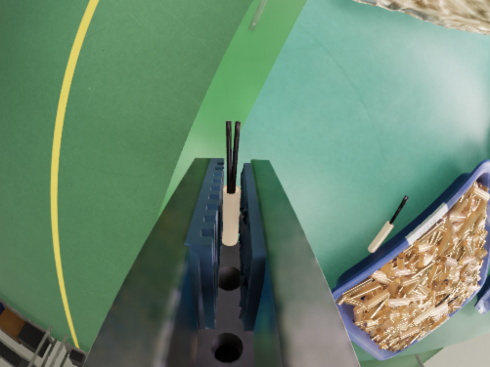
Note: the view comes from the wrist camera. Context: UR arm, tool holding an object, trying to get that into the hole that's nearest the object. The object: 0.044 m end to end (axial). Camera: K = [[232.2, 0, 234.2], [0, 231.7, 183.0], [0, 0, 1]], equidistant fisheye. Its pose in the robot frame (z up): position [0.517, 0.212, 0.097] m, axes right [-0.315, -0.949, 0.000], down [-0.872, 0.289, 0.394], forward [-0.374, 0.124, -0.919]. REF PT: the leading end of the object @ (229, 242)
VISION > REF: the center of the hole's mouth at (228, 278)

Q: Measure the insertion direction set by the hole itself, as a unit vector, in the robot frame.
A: [-0.90, 0.33, -0.29]

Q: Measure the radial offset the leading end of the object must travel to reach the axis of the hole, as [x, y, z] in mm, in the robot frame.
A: [-1.2, 0.4, 4.2]

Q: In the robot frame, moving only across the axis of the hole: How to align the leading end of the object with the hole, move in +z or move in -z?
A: +z

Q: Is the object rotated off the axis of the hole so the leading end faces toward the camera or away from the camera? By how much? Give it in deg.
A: Toward, 7°

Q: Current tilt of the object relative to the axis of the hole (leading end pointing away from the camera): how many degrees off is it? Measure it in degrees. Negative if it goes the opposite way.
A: -7

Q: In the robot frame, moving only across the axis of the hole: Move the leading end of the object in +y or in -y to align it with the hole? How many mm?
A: +y, 0.4 mm

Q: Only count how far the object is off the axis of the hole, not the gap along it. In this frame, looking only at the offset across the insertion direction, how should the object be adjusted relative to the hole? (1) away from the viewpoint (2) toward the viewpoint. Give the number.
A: 2

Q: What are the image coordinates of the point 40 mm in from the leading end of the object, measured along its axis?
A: (232, 135)

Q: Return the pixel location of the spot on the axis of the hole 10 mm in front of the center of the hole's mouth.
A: (229, 266)

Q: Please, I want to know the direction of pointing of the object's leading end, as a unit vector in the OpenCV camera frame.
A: [-0.03, 0.84, 0.54]

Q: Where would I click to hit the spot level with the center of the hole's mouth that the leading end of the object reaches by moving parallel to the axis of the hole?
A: (229, 269)
